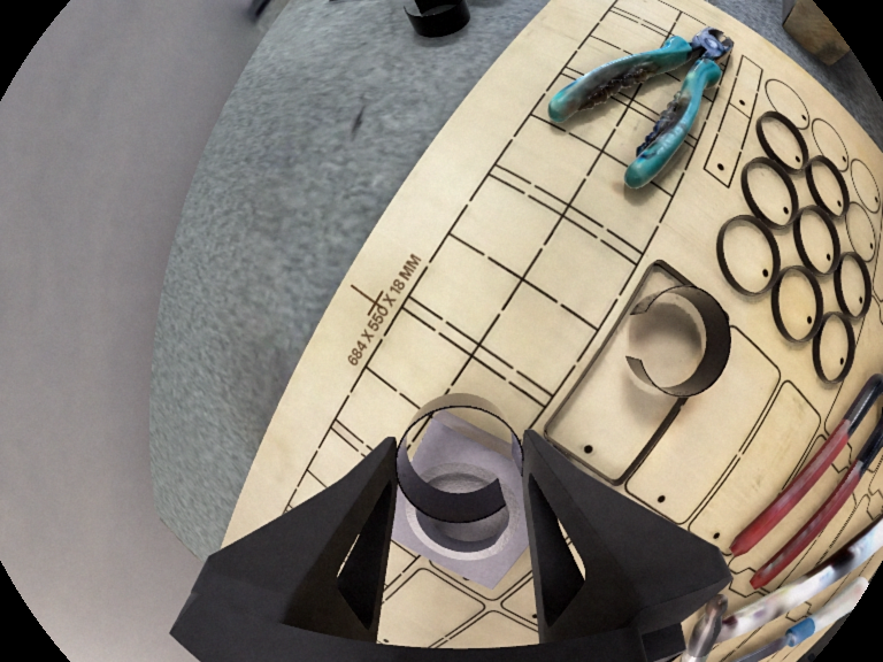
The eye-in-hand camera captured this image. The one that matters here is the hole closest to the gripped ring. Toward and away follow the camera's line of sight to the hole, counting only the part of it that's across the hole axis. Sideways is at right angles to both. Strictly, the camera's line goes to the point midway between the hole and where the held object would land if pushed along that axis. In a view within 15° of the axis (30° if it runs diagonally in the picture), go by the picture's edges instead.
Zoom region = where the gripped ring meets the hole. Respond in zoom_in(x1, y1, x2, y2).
zoom_in(270, 162, 770, 662)
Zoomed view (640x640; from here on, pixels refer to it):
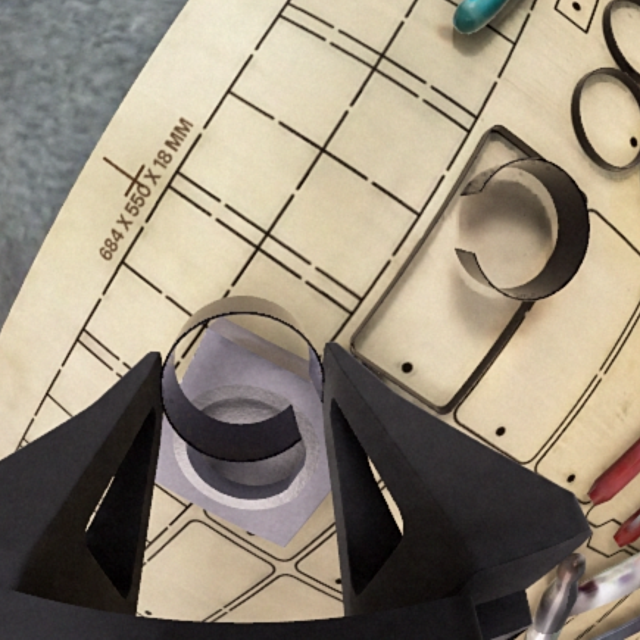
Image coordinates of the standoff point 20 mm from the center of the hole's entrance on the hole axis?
(231, 479)
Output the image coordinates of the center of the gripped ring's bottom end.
(242, 364)
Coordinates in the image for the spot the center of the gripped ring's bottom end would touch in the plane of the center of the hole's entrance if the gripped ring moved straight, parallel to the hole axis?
(253, 347)
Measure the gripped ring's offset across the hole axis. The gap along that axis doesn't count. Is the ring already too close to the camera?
Yes
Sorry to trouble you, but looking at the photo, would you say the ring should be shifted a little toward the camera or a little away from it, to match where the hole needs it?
away
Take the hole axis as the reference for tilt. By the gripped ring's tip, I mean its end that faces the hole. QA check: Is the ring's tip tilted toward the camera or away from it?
The tip is tilted 5° away from the camera.
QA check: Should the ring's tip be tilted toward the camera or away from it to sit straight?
The tip should be tilted 5° toward the camera.
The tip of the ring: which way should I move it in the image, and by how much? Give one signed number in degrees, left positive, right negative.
-11°
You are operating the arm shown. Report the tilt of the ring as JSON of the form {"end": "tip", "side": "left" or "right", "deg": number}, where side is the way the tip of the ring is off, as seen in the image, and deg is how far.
{"end": "tip", "side": "left", "deg": 11}
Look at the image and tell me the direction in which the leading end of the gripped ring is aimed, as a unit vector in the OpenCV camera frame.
[0.05, 0.01, 1.00]
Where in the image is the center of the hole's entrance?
(244, 452)
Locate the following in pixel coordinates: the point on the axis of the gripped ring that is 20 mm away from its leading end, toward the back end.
(242, 387)
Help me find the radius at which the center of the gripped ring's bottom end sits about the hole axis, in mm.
43.1 mm
